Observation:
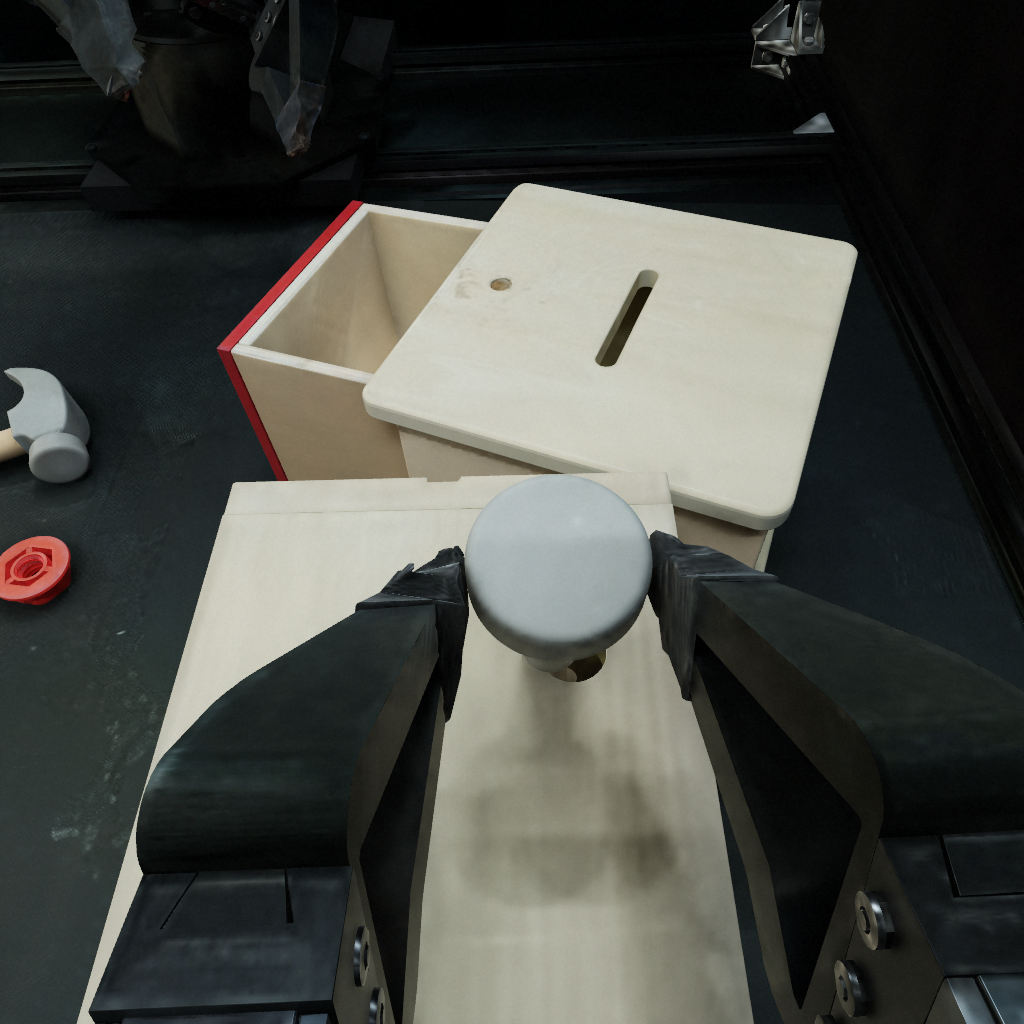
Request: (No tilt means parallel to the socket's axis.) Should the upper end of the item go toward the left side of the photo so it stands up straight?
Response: Yes
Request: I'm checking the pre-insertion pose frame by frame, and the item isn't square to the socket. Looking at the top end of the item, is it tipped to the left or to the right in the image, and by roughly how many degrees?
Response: To the right, about 2°
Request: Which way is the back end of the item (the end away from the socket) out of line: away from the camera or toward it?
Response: Toward it
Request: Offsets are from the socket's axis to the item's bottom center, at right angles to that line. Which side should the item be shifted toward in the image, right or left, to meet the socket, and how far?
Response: Right, 5.4 mm
